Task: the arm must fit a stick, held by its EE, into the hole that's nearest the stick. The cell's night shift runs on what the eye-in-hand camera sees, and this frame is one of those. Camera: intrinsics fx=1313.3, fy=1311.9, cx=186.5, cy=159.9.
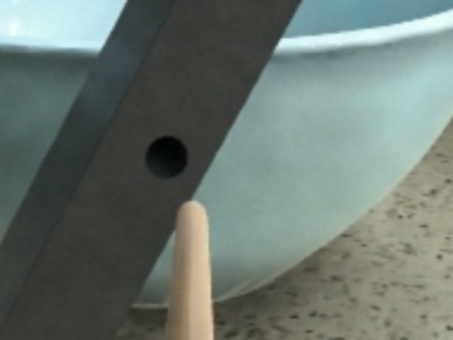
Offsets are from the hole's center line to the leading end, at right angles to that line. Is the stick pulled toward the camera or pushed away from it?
pulled

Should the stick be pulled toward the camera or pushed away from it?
pushed

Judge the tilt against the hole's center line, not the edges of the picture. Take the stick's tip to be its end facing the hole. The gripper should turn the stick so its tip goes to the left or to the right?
So the tip goes to the left.

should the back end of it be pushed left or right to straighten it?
right

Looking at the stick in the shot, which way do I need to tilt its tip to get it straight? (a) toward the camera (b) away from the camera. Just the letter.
a
